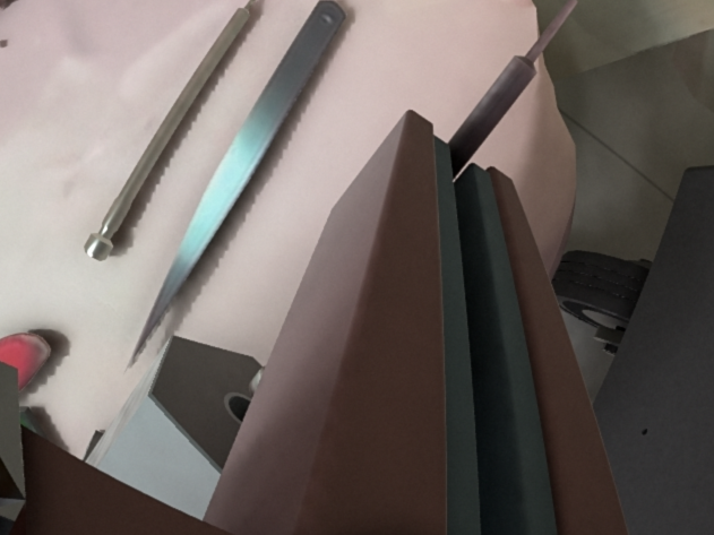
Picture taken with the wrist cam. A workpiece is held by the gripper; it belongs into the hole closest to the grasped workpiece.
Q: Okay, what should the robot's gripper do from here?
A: Tilt the workpiece's rear end 11.1° further from the camera, pivoting on its leading end. Then guide it straight in.
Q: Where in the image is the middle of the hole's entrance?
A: (246, 411)
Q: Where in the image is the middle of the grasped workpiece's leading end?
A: (262, 395)
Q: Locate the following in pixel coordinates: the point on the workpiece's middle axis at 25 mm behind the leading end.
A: (338, 302)
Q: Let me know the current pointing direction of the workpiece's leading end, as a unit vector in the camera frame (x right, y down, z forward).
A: [-0.57, 0.76, 0.32]
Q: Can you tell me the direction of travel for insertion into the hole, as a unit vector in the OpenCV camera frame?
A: [-0.61, 0.78, 0.14]
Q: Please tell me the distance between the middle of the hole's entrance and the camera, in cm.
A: 10.8 cm
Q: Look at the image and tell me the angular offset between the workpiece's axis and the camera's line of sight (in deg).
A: 49.9
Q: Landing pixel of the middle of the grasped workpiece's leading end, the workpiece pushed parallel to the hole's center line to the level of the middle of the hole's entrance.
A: (248, 412)
